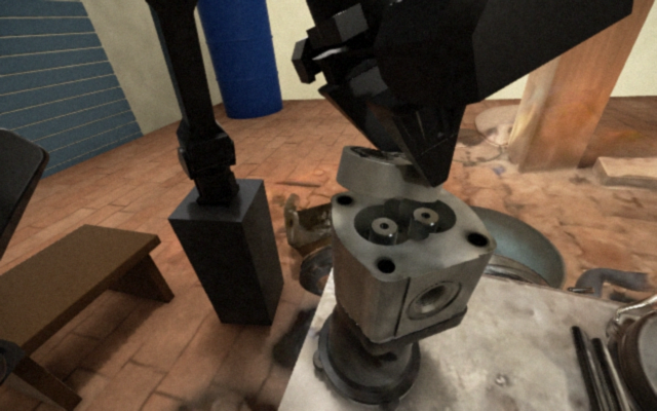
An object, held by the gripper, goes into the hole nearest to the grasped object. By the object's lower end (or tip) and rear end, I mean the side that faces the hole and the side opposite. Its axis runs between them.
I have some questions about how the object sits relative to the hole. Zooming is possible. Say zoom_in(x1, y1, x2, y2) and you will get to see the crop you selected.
zoom_in(250, 50, 500, 300)
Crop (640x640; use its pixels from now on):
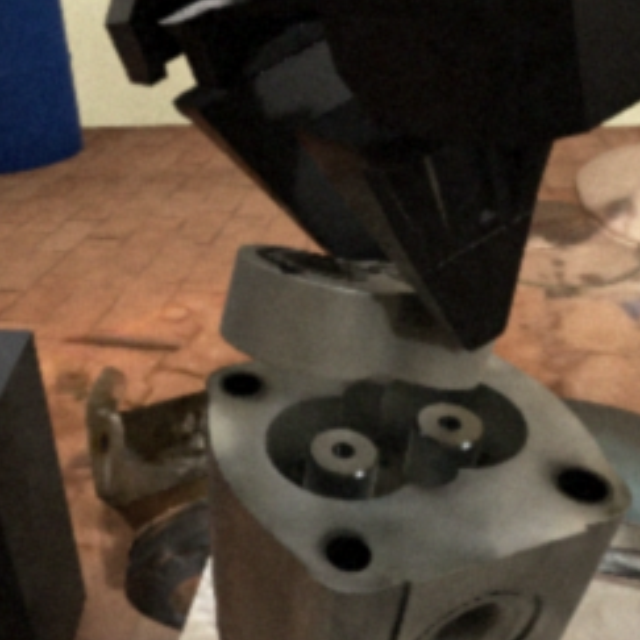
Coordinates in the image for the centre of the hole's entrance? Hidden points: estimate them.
(396, 430)
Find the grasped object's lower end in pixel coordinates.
(351, 354)
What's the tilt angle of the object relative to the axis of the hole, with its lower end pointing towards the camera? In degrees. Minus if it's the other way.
19
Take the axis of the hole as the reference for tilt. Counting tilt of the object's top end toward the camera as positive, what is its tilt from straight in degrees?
-19°
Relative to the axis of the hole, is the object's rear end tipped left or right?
right
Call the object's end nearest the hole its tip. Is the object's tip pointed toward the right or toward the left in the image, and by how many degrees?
Toward the left, 8°
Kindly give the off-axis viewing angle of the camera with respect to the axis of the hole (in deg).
50
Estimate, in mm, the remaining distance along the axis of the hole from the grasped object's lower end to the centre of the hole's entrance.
21 mm
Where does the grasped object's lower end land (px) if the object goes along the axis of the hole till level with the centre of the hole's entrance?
(343, 415)
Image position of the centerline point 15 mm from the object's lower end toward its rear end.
(368, 301)
